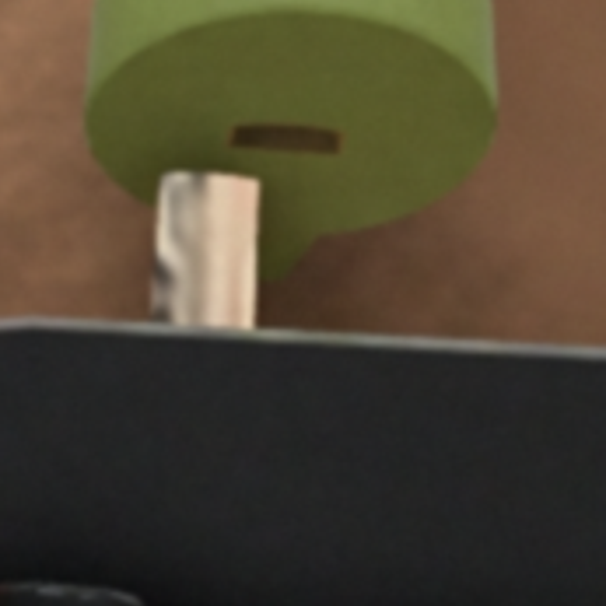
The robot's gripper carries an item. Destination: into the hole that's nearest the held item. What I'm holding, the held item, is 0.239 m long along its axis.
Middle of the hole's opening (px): [286, 137]
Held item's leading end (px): [209, 183]
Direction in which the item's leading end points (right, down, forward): [0.07, -0.91, 0.40]
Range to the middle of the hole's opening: 18.7 cm
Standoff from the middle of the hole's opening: 2.3 mm
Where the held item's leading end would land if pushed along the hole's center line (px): [209, 168]
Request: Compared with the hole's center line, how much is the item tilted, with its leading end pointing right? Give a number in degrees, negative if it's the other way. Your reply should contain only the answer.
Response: 0
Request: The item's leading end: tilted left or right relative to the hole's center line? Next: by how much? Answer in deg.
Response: 0°
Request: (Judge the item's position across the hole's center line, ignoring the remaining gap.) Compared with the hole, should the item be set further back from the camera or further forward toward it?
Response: Further forward
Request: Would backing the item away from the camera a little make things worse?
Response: Yes
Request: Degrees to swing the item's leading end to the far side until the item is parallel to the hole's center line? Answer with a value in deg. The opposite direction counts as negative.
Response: 0
